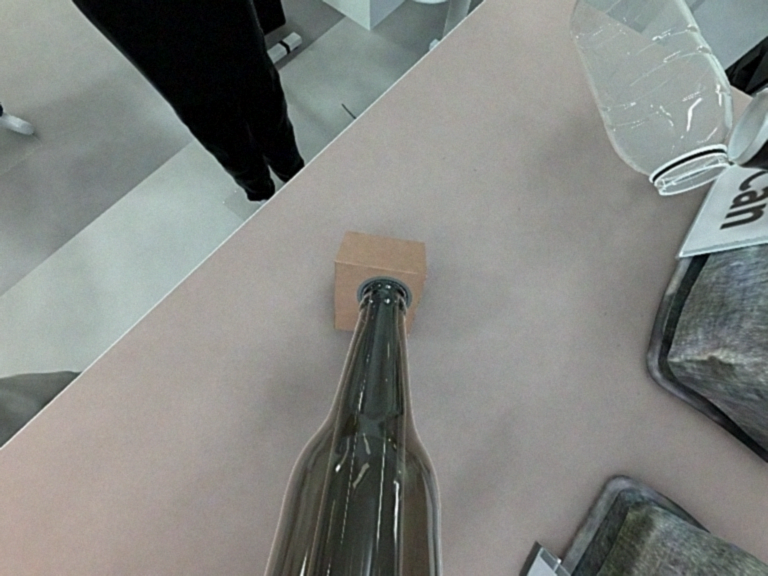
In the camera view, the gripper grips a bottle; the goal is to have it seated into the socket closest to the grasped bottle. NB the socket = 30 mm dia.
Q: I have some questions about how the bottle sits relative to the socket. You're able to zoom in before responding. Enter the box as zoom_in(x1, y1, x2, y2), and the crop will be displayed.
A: zoom_in(240, 180, 500, 440)
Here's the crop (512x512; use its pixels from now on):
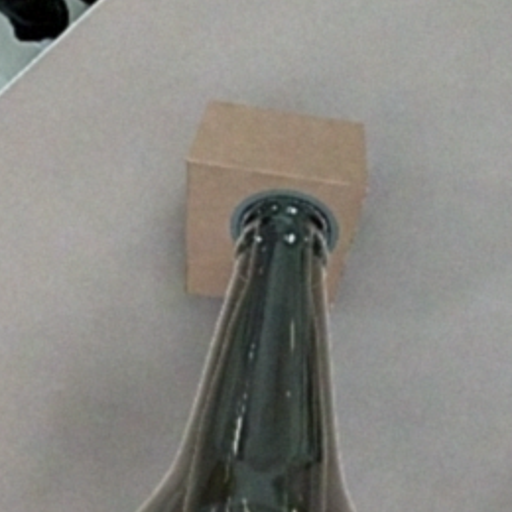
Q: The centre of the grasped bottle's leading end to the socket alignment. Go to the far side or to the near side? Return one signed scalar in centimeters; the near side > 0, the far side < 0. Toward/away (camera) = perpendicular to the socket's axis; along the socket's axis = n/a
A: -0.7
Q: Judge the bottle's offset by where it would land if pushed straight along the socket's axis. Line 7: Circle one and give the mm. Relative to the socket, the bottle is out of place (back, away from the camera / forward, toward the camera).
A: Forward, toward the camera, 7 mm
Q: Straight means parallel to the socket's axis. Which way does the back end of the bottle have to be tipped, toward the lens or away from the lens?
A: Toward the lens
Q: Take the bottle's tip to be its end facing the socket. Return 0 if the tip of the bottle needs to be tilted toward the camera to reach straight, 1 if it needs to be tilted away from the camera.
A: 1
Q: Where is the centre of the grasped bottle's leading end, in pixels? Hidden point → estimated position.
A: x=284, y=226
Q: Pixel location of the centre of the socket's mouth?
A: x=283, y=232
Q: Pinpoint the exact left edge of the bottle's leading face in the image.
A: x=242, y=221
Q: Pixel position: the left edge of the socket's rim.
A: x=236, y=226
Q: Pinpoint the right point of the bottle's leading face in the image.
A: x=326, y=230
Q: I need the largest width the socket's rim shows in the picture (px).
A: 94 px
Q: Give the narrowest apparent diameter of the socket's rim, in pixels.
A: 68 px
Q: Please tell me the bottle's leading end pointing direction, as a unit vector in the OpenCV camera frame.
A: [0.08, -0.72, 0.69]
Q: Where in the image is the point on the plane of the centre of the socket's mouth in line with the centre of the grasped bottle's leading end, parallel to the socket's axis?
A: x=285, y=216
